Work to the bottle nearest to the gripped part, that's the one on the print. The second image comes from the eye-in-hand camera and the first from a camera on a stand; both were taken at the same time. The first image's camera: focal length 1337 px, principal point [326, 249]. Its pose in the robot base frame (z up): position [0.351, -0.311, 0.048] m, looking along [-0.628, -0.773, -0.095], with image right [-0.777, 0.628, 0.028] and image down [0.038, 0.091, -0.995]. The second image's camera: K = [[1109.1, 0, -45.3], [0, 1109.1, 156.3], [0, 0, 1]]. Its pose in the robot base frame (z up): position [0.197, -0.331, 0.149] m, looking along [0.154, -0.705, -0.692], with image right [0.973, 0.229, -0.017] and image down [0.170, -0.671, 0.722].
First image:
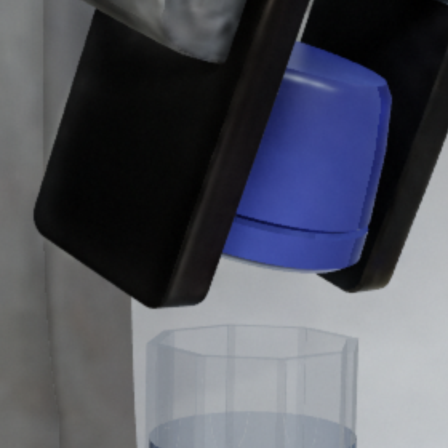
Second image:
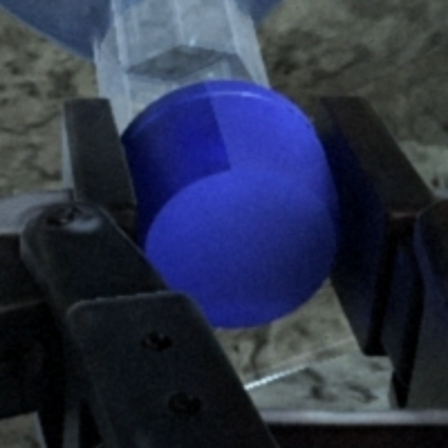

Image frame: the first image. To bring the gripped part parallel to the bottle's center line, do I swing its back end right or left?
Left
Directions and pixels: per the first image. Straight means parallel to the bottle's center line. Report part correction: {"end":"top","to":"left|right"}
{"end":"top","to":"left"}
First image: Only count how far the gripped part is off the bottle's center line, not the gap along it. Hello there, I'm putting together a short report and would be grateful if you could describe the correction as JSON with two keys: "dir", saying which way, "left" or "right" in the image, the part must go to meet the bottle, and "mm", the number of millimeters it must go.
{"dir": "right", "mm": 3}
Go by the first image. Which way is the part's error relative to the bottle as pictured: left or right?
Left
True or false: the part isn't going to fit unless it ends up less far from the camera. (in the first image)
False
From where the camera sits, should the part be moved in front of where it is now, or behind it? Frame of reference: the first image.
behind
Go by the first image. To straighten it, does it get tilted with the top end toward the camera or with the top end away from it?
Top away
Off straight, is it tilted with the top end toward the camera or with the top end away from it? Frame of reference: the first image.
Top toward
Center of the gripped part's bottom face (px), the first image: [230, 224]
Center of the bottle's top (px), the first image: [255, 340]
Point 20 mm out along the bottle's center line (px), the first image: [259, 174]
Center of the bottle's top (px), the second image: [184, 100]
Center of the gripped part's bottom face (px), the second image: [213, 174]
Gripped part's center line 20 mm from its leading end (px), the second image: [237, 246]
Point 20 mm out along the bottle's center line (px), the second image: [202, 194]
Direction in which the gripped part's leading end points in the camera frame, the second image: [0.05, -0.47, 0.88]
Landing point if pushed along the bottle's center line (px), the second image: [200, 109]
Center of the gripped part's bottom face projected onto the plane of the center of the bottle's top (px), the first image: [228, 341]
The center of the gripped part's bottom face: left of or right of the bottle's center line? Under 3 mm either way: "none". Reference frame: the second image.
none
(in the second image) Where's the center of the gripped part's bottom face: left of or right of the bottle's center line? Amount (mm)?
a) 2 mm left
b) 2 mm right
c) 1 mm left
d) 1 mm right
b
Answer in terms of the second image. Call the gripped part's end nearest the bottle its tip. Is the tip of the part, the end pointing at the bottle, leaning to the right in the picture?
No
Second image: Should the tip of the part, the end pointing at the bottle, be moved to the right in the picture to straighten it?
Yes
